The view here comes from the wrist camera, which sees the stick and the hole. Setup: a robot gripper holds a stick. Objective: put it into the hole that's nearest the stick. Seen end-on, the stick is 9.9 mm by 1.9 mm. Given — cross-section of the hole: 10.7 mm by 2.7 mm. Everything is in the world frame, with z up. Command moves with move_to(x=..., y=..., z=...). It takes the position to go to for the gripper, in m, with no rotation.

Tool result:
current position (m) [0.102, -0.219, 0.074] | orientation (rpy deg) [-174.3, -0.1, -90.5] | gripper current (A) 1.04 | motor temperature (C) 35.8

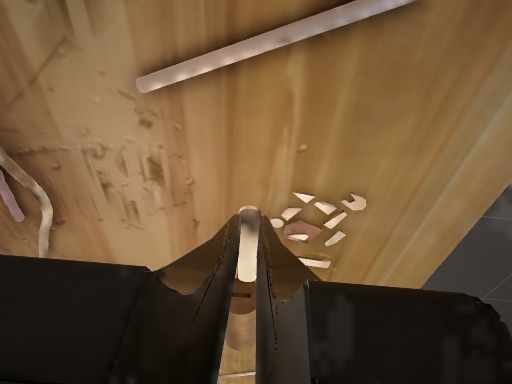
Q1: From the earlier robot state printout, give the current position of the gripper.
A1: [0.102, -0.219, 0.074]
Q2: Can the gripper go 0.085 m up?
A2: move_to(x=0.102, y=-0.219, z=0.159)
